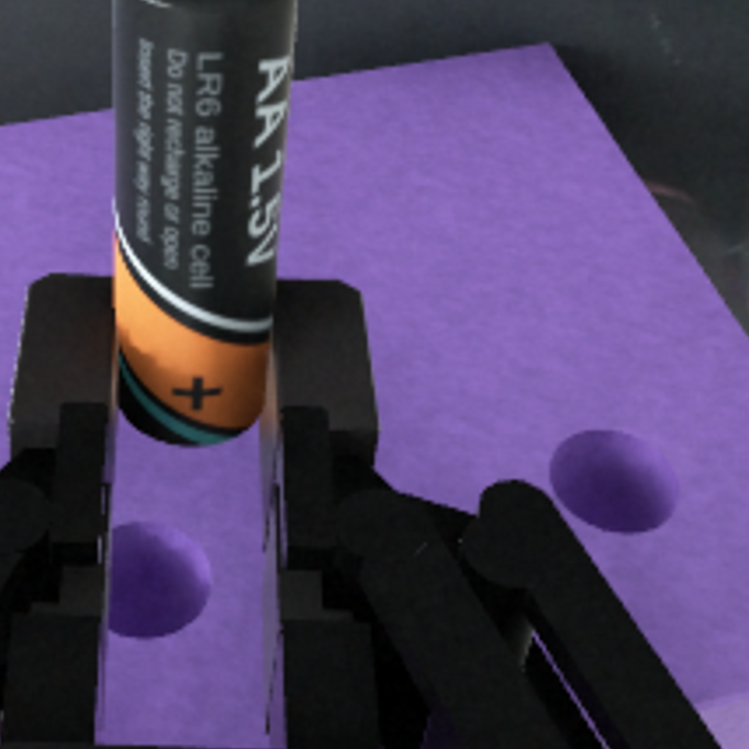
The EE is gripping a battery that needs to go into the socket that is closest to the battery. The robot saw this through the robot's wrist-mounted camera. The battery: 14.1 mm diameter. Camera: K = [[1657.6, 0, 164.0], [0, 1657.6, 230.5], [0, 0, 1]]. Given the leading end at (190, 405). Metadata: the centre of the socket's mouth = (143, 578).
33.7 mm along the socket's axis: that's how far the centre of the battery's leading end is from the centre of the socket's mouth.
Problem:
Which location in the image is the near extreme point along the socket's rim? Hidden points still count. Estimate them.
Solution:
(140, 638)
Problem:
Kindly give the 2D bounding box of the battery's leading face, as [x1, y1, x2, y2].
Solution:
[119, 356, 260, 458]
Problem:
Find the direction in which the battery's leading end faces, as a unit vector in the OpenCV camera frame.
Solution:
[-0.02, 0.77, 0.64]
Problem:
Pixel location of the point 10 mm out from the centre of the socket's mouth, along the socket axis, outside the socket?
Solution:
(145, 525)
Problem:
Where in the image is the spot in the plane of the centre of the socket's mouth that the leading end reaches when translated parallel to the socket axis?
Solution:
(179, 604)
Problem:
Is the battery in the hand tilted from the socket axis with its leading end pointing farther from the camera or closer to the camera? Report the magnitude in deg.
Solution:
5° closer
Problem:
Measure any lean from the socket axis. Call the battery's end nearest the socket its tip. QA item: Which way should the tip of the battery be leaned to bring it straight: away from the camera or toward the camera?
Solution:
The tip should be leaned 5° away from the camera.
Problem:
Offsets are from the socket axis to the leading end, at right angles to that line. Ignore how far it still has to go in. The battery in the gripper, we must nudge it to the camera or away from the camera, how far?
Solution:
Away from the camera, 3.0 mm.
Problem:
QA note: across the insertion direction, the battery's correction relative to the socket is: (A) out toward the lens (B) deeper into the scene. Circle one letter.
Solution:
B
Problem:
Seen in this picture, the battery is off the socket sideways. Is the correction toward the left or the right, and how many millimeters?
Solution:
Toward the left, 4.0 mm
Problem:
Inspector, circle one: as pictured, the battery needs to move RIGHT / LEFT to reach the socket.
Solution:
Left
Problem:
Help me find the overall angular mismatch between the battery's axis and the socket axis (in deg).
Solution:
5
